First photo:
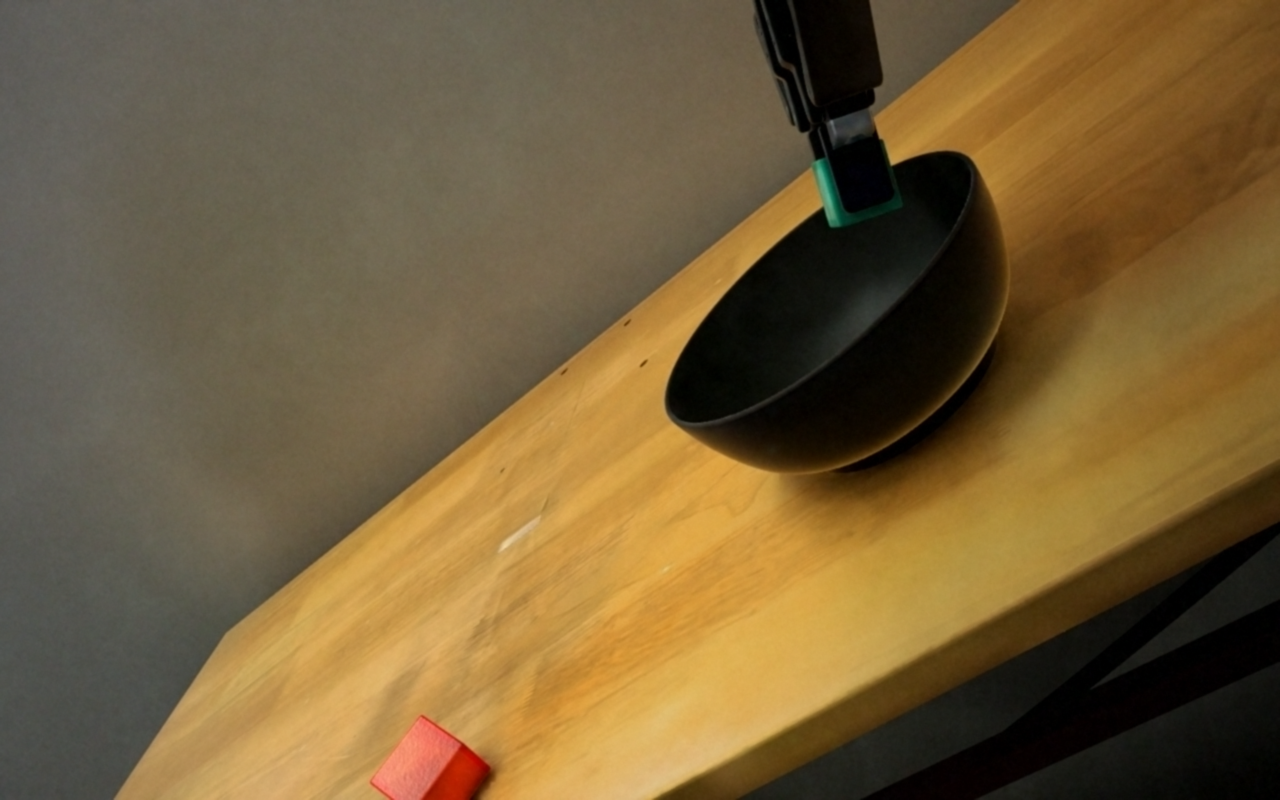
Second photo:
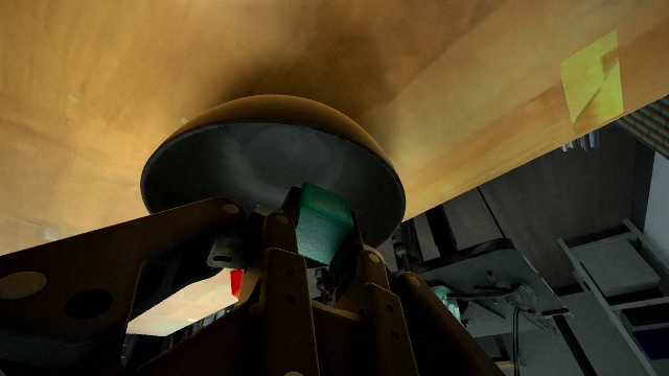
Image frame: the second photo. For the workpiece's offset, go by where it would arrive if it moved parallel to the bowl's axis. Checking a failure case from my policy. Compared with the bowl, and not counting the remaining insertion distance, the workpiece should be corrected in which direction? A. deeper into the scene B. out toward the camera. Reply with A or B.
A
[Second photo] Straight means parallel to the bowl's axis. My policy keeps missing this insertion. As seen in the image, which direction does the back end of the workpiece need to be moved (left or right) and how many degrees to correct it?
Right, 2 degrees
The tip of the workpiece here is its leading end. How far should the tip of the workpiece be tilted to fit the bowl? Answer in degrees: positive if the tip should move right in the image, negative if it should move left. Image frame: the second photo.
-2°
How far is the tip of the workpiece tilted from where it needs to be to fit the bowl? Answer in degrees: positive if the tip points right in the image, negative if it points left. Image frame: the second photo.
+2°
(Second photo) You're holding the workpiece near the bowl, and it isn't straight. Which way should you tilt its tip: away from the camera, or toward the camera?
toward
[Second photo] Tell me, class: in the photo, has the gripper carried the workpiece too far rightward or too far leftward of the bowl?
It has carried it too far rightward.
